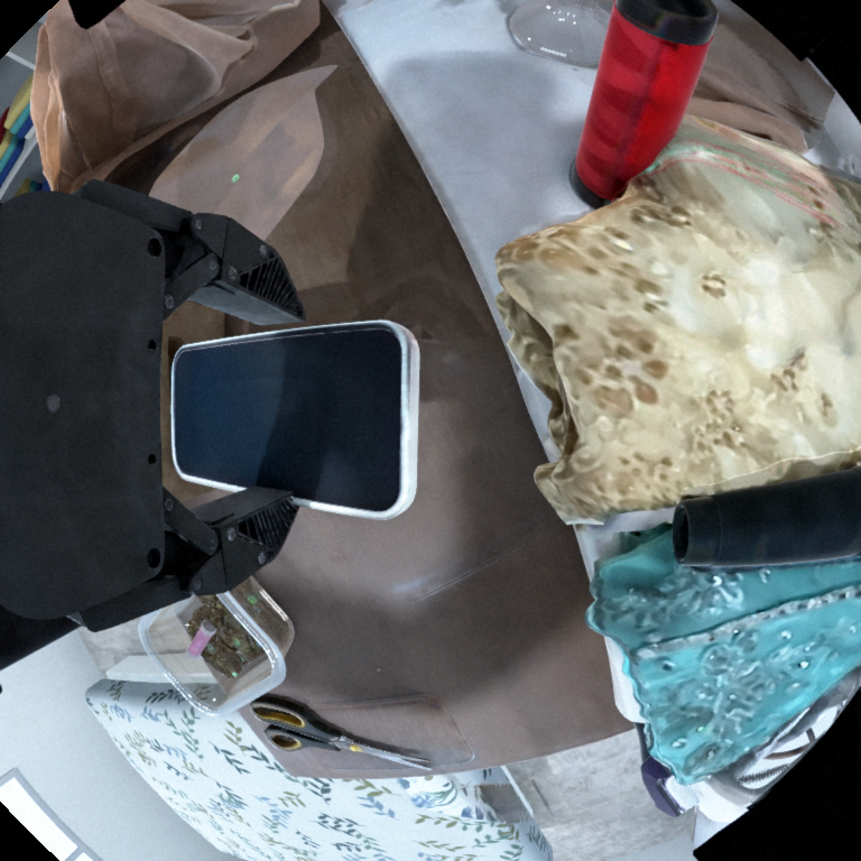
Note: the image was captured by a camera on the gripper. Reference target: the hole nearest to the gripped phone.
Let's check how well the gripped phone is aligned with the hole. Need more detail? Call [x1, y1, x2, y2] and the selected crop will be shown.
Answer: [80, 160, 530, 610]
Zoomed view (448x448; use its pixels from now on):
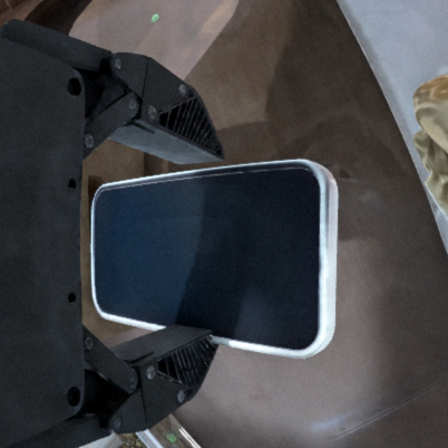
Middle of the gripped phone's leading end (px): [97, 251]
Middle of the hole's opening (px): [98, 239]
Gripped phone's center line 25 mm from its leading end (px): [119, 252]
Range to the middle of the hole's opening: 27.0 cm
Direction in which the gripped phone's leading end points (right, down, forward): [-0.94, -0.05, 0.34]
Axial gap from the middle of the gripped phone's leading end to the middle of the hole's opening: 6.3 mm
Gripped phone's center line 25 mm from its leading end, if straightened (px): [124, 247]
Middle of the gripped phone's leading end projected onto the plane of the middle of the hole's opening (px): [90, 252]
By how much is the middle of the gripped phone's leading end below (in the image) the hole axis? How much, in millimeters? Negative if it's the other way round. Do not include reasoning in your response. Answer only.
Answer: 7.3
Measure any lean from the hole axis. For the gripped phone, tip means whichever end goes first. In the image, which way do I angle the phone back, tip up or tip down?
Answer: Tip down
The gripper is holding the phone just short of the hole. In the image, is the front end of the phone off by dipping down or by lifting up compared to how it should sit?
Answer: up
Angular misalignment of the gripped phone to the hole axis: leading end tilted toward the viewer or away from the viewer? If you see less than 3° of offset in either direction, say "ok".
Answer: Away
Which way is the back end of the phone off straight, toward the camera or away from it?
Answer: Toward the camera, by 11°.
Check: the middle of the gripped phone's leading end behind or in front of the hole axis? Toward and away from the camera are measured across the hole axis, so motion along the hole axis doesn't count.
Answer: In front
